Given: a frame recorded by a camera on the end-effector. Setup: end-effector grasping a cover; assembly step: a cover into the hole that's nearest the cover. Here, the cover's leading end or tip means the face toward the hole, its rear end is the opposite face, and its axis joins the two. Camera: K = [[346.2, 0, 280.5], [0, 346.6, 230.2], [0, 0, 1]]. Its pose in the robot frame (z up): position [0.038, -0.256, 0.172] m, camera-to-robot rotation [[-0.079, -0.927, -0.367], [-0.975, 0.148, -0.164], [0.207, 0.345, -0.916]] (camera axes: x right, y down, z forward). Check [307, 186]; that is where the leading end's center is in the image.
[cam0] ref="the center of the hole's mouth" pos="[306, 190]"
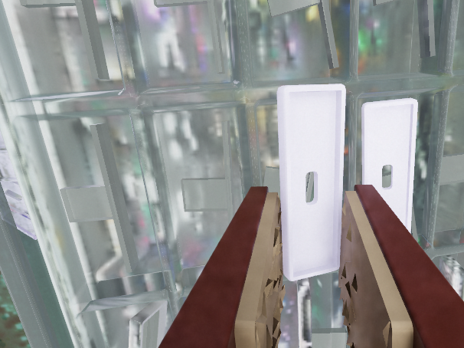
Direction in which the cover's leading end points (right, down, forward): [-0.39, -0.32, 0.86]
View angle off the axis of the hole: 21°
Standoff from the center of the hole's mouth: 13 mm
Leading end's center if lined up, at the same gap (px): [324, 206]
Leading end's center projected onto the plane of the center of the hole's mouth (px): [291, 173]
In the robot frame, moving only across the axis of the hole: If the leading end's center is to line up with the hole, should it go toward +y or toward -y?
-y
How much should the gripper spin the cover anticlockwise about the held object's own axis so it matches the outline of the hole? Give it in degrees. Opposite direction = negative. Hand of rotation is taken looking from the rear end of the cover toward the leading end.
1
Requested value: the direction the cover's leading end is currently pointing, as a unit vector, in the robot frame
[0.02, 0.20, -0.98]
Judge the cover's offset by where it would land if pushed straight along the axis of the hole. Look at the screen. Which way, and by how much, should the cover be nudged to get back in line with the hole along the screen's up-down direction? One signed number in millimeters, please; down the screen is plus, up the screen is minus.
+4 mm
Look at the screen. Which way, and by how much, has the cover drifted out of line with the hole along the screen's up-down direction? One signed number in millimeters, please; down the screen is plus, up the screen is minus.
-4 mm
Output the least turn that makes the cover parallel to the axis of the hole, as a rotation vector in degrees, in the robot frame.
[-11, 1, 0]
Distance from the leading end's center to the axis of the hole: 6 mm
